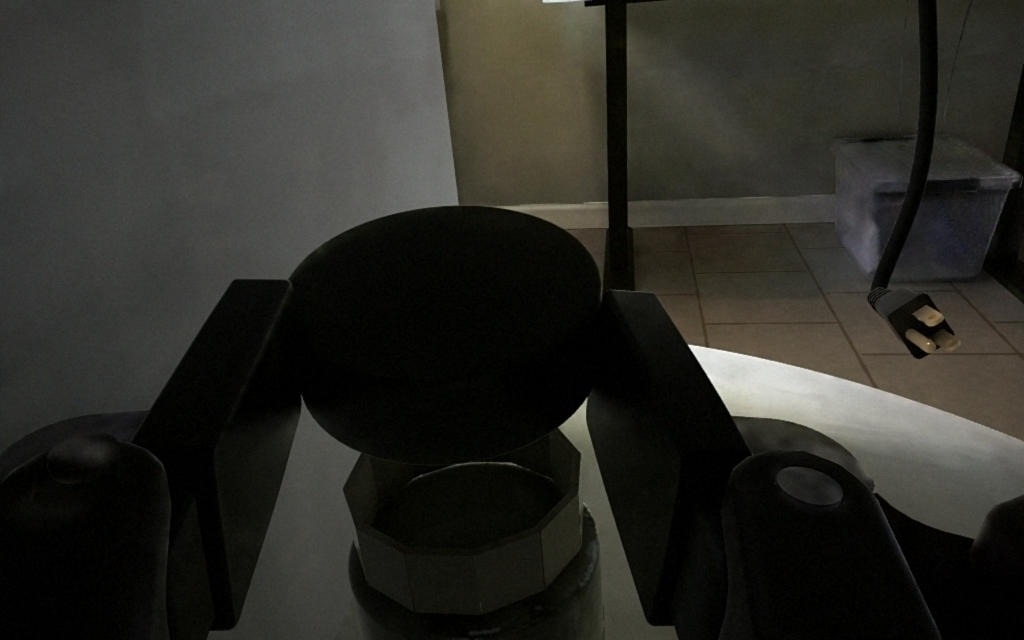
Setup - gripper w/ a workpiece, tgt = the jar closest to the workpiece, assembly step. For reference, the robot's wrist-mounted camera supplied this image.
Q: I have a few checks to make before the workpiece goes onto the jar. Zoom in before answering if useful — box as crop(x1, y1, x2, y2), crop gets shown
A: crop(260, 230, 670, 640)
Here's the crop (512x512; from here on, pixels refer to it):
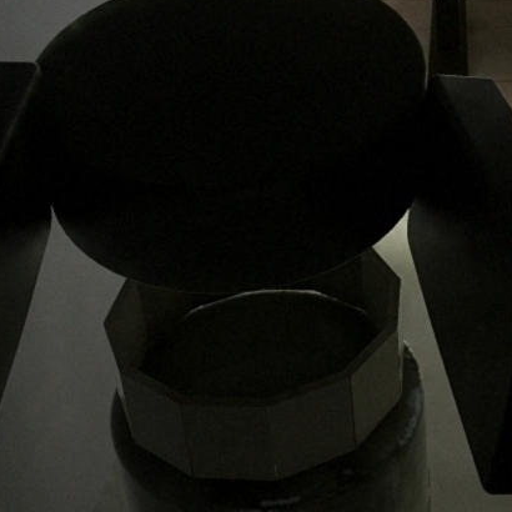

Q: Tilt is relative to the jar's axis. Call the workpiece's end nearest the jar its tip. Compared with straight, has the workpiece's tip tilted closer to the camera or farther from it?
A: Farther from the camera.

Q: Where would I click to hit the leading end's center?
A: (238,160)

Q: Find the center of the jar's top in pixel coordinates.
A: (253,301)

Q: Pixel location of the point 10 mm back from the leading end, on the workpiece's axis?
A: (228,91)

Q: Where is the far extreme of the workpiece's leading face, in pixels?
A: (224,60)

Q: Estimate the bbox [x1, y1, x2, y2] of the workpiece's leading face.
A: [52, 60, 423, 298]

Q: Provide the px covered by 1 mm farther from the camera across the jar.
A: 4.7

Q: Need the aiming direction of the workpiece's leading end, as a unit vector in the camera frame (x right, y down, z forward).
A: [0.06, 0.80, 0.60]

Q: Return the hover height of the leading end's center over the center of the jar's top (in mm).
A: 21

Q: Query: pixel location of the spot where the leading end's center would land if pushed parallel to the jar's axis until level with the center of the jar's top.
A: (256,301)
